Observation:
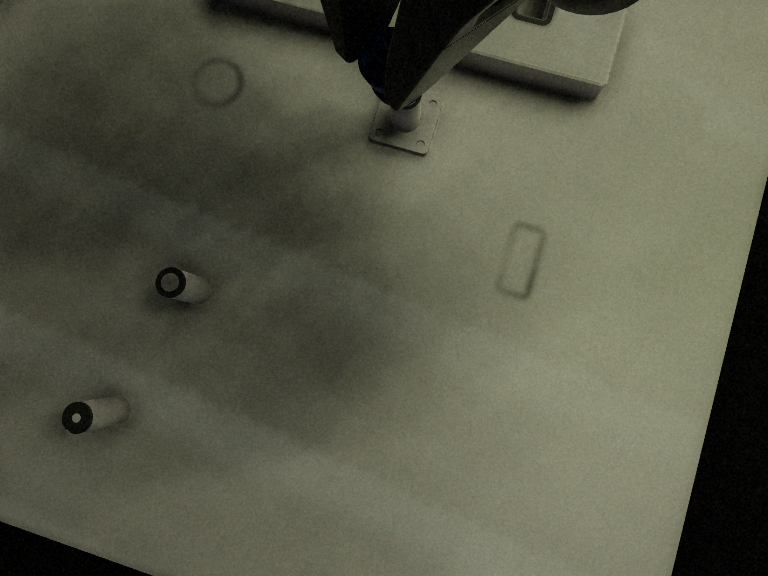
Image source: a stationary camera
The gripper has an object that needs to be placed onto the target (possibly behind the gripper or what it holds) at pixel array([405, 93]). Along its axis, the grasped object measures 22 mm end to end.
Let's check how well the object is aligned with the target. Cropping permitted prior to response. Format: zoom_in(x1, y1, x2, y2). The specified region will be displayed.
zoom_in(350, 0, 490, 140)
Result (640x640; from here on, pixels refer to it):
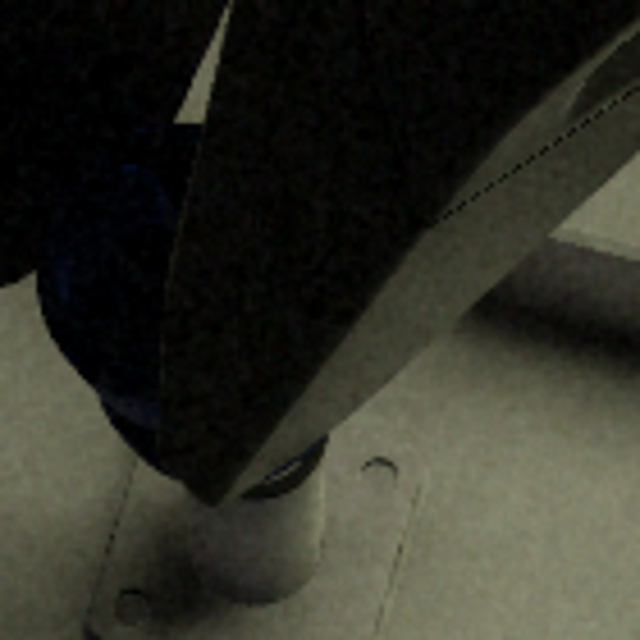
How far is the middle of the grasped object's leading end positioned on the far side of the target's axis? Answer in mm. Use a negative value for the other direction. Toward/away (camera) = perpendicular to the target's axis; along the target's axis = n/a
1.4
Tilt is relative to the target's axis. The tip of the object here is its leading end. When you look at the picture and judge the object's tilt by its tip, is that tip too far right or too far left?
The tip is too far right.
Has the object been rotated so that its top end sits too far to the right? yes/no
no
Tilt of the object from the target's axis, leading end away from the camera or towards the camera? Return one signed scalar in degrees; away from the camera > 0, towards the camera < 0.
10
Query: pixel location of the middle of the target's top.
[253, 425]
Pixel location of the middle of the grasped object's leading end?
[231, 356]
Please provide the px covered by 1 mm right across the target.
17.8
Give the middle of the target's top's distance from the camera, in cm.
14.8 cm
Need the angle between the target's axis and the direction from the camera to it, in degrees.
26°
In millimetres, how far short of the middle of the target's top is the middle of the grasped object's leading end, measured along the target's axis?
5.2 mm
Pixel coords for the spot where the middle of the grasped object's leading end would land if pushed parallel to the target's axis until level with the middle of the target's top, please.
[232, 402]
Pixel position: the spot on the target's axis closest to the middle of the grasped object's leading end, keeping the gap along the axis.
[253, 379]
